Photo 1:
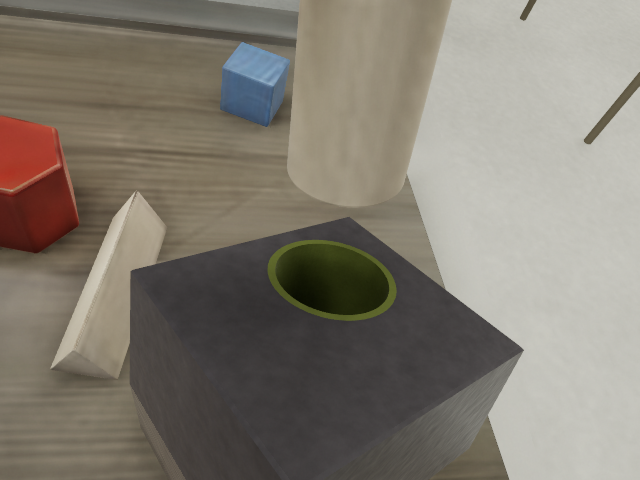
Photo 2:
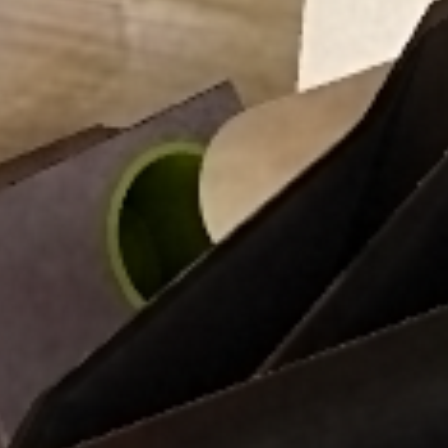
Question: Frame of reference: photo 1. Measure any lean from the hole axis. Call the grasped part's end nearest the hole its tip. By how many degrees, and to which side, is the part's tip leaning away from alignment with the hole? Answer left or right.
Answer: 4 degrees, right
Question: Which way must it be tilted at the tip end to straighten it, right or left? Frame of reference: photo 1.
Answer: left
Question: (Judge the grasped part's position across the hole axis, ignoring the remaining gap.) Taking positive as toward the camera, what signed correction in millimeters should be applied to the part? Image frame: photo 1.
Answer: -1 mm
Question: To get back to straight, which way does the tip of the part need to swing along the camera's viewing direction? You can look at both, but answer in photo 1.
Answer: Toward the camera
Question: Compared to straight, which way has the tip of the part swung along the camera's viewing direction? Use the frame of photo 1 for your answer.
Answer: Away from the camera
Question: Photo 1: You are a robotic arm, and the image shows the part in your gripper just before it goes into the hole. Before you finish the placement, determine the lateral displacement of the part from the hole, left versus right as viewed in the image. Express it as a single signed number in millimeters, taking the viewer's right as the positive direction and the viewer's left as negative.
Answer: -4 mm
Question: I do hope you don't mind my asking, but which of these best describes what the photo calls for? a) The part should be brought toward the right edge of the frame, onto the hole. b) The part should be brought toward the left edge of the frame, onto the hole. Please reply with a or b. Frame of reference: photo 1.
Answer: a
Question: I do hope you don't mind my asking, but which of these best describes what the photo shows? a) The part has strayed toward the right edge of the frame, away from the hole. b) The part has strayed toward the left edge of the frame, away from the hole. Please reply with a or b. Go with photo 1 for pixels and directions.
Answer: b
